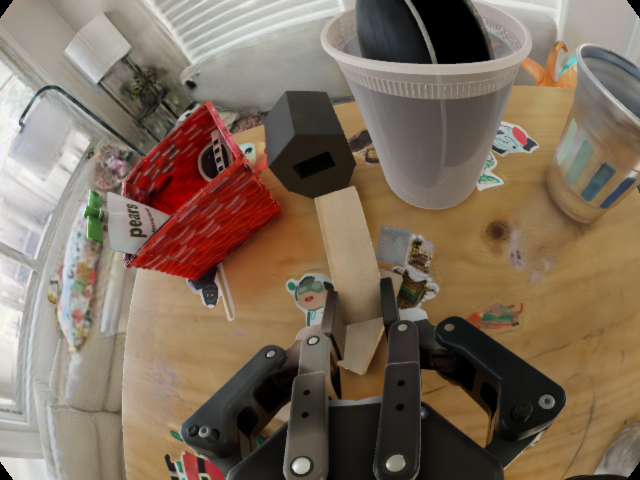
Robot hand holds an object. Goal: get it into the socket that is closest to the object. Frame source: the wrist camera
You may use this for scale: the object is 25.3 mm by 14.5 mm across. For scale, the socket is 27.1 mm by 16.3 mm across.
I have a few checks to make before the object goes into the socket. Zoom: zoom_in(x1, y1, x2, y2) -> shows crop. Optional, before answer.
zoom_in(210, 100, 510, 400)
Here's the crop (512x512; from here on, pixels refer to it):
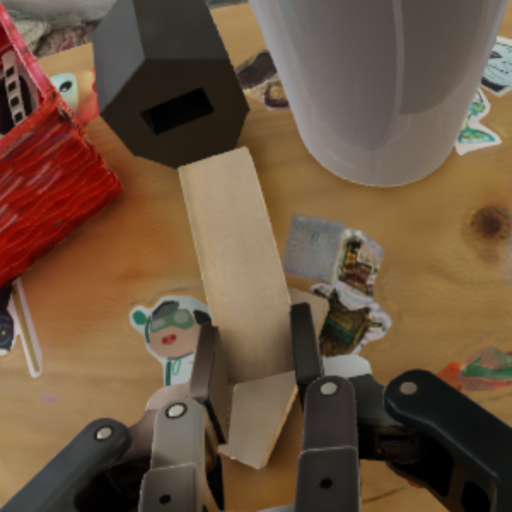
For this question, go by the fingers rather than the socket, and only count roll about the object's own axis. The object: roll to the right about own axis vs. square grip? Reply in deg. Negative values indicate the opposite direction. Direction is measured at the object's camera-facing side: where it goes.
-1
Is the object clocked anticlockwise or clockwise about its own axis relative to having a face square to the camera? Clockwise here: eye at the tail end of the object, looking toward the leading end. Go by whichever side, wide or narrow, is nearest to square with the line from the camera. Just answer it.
Anticlockwise
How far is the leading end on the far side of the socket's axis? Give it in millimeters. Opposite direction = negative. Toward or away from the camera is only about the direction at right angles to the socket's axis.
-2.2
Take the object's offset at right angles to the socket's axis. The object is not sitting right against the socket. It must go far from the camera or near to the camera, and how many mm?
Far from the camera, by 2.2 mm.
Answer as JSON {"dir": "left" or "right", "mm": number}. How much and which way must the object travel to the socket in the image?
{"dir": "left", "mm": 9.0}
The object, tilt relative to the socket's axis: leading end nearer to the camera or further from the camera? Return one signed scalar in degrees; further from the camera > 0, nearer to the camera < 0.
-12
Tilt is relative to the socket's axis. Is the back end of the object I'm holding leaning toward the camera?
No.
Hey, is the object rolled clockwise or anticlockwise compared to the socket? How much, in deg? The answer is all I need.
Clockwise, 2°
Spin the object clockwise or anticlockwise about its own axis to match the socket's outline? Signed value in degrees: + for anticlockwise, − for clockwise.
2
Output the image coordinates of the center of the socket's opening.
(177, 112)
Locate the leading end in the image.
(216, 163)
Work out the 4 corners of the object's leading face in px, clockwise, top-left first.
(177, 167), (246, 145), (252, 161), (188, 180)
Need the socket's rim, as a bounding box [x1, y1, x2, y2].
[139, 86, 214, 135]
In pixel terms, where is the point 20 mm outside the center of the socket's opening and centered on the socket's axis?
(187, 149)
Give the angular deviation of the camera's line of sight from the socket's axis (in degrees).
47°
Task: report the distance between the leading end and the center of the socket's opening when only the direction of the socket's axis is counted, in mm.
31.6 mm
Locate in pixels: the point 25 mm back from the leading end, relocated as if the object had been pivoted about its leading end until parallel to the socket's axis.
(232, 222)
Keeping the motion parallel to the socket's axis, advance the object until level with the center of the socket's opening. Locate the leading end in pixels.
(198, 102)
